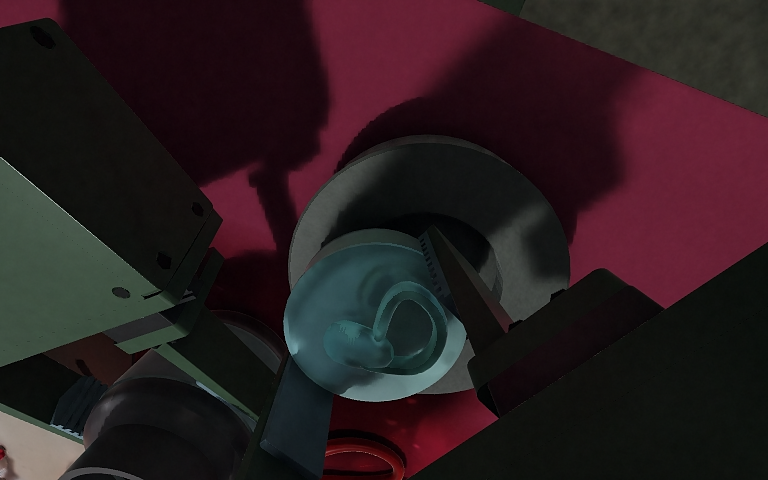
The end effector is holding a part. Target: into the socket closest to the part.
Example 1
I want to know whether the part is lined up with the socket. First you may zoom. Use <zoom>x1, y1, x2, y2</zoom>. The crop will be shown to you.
<zoom>160, 70, 570, 480</zoom>
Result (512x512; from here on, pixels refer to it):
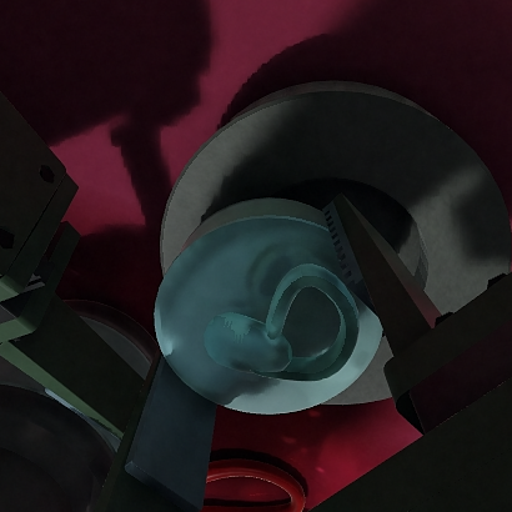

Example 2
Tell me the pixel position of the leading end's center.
(269, 286)

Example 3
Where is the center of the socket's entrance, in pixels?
(329, 270)

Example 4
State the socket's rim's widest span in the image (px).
194 px

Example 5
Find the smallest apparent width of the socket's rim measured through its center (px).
171 px

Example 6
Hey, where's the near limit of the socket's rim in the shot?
(342, 178)

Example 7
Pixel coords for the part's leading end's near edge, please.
(277, 197)

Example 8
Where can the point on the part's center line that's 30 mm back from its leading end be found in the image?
(269, 341)

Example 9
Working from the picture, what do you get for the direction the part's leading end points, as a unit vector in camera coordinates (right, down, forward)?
[-0.02, -0.35, 0.94]

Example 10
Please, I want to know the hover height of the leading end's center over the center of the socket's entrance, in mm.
6.9 mm

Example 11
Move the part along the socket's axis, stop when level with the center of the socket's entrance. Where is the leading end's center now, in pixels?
(272, 276)

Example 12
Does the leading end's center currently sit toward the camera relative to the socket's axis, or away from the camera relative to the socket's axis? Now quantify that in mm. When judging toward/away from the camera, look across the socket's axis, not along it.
away, 5.3 mm

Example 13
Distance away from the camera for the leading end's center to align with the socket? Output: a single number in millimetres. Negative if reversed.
-5.3

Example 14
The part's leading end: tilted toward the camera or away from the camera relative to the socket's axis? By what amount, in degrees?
away, 1°

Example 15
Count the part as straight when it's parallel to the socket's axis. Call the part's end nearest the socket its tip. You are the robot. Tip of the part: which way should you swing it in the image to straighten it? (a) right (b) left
a

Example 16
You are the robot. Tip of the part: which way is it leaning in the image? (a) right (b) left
b
